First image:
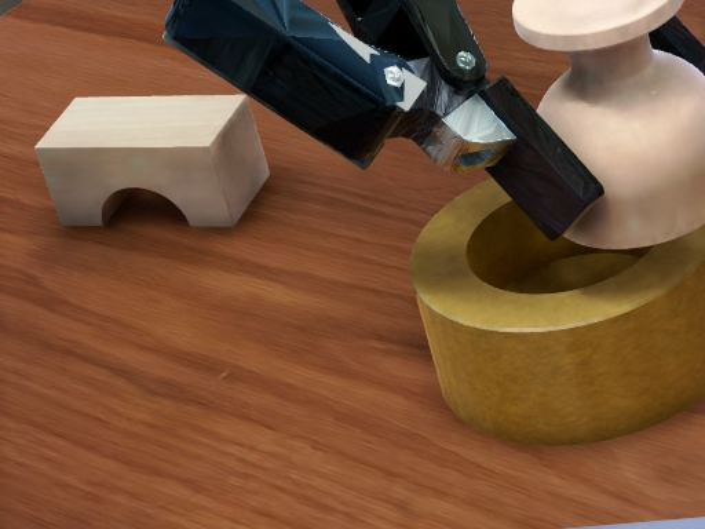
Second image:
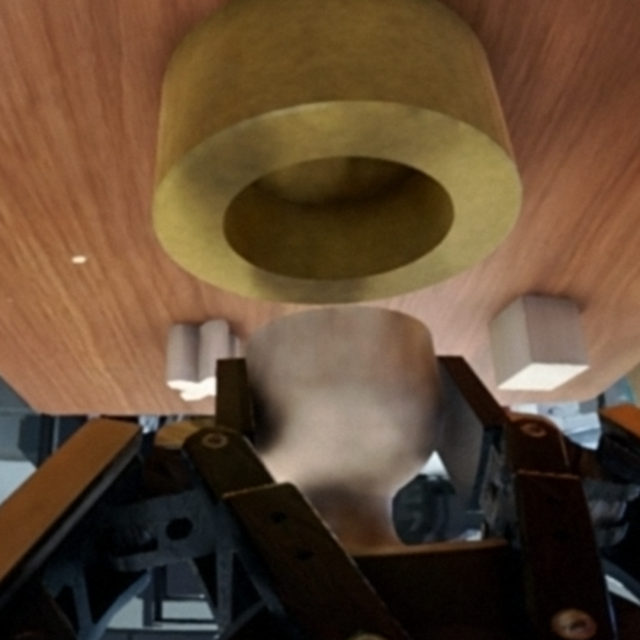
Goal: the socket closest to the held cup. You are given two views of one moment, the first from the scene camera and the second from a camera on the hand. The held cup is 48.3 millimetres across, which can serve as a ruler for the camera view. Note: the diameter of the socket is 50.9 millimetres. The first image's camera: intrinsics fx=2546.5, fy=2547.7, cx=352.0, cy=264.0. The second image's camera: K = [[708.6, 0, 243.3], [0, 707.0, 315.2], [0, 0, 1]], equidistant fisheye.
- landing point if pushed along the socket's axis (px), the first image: (654, 254)
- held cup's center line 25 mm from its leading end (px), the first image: (623, 110)
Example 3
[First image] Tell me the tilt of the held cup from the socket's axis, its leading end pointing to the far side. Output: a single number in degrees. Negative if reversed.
-1.2
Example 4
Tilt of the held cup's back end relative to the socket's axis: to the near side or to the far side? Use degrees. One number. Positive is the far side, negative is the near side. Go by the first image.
1.2
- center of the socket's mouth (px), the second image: (339, 226)
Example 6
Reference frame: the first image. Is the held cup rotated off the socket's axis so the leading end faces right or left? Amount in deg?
right, 0.7 degrees
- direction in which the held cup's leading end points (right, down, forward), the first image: [0.25, 0.82, 0.51]
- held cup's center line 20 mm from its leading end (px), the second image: (343, 426)
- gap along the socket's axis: 0.0171 m
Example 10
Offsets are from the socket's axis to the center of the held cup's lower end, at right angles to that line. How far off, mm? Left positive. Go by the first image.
-21.3 mm
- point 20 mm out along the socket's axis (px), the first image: (548, 170)
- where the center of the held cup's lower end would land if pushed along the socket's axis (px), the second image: (334, 284)
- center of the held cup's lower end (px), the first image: (642, 197)
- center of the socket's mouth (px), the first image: (563, 235)
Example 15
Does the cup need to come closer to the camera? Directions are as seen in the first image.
No.
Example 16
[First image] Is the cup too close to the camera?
Yes.
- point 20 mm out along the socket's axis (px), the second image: (345, 309)
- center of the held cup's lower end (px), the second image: (338, 347)
